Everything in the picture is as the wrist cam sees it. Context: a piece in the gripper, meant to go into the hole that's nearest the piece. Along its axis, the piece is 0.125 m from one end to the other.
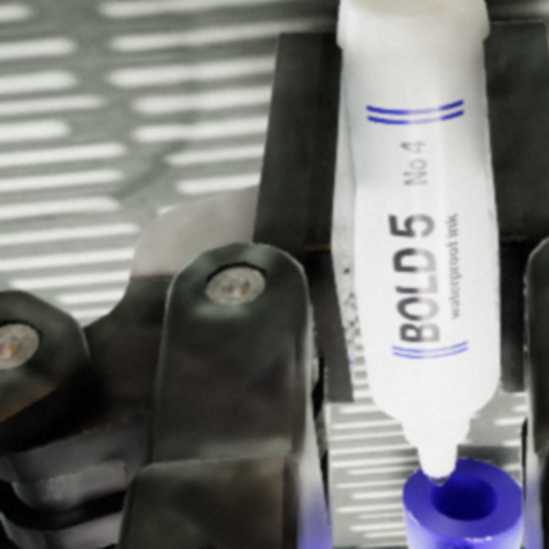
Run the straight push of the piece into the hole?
Not yet. Move the piece 4.4 mm right and 2.5 mm toward the camera. Then push it straight in.
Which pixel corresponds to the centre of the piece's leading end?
[439, 483]
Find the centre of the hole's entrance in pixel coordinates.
[463, 498]
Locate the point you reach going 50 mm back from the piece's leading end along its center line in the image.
[430, 345]
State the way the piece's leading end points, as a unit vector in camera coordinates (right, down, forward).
[0.03, 0.61, 0.79]
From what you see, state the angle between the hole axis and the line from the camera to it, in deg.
25.1 degrees
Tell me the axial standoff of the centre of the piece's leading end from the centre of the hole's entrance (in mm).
0.8 mm
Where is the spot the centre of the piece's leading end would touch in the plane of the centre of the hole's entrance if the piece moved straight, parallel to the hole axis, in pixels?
[439, 485]
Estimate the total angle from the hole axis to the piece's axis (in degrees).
1.7 degrees
